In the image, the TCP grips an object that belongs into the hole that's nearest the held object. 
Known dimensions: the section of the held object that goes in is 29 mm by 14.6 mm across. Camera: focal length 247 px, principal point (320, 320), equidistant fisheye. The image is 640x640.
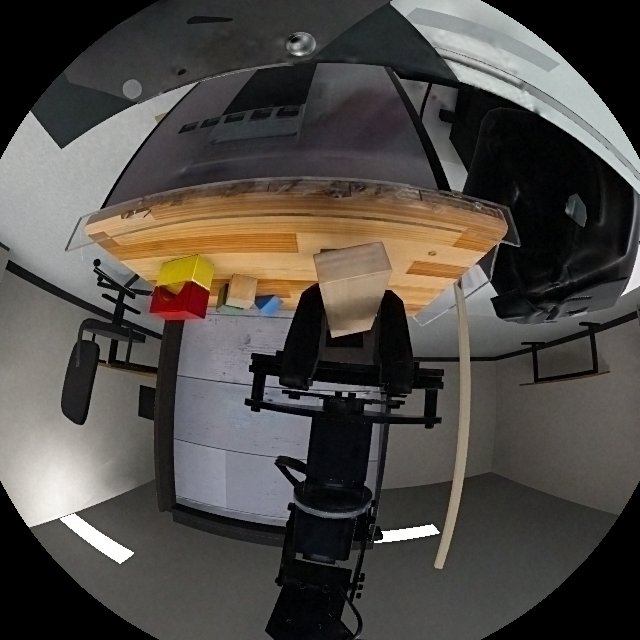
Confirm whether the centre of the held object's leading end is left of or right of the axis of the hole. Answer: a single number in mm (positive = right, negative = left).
+3
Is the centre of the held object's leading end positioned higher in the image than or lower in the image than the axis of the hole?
higher
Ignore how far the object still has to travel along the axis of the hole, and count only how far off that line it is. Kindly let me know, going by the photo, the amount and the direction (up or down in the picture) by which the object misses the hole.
Up, 7 mm
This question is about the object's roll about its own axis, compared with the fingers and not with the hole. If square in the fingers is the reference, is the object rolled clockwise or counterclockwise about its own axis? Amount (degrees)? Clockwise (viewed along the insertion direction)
counterclockwise, 17 degrees
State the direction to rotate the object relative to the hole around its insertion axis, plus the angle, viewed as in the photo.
clockwise, 14°
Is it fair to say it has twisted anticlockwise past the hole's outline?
Yes
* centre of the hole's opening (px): (344, 336)
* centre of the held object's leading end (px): (349, 324)
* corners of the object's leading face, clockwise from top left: (327, 319), (366, 311), (370, 329), (331, 338)
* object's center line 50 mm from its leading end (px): (351, 301)
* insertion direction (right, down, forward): [0.09, 0.27, 0.96]
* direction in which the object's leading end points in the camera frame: [0.09, 0.27, 0.96]
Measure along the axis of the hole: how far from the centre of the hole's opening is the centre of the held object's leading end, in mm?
Hard to tell when looking along the axis: about 0 to 17 mm. A side view would help.
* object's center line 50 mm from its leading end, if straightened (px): (351, 300)
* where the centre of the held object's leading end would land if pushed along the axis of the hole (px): (348, 328)
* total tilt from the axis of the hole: 0 degrees
